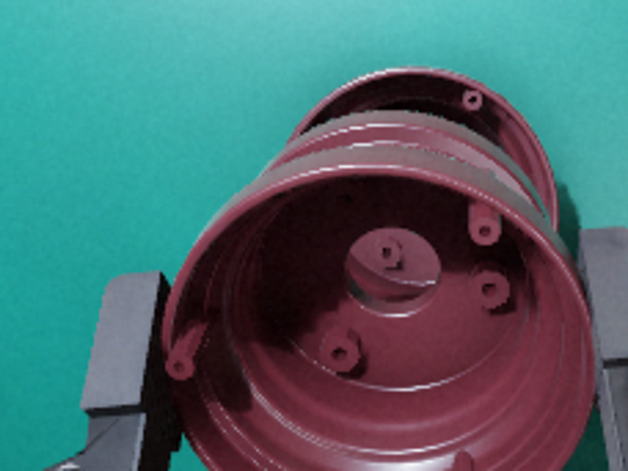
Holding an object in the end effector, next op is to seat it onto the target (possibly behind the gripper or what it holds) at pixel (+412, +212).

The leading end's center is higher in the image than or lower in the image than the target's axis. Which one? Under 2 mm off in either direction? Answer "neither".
neither

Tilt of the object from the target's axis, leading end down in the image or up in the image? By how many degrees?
up, 16°

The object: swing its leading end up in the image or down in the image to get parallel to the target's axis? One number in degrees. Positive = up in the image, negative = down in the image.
-16

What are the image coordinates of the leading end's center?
(394, 260)

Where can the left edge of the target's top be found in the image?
(267, 211)

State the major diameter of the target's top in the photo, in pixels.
296 px

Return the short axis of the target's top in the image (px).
287 px

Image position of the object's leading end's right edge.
(556, 262)

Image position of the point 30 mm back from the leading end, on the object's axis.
(375, 380)

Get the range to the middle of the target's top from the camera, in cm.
19.4 cm

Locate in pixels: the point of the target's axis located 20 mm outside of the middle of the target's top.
(405, 236)

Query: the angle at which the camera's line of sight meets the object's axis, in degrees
31°

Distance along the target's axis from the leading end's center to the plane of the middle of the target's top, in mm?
Can't tell exactly from nearly end-on: about 21 to 42 mm. A look from the side would settle it.

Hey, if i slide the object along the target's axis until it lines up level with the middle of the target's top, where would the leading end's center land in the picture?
(410, 211)
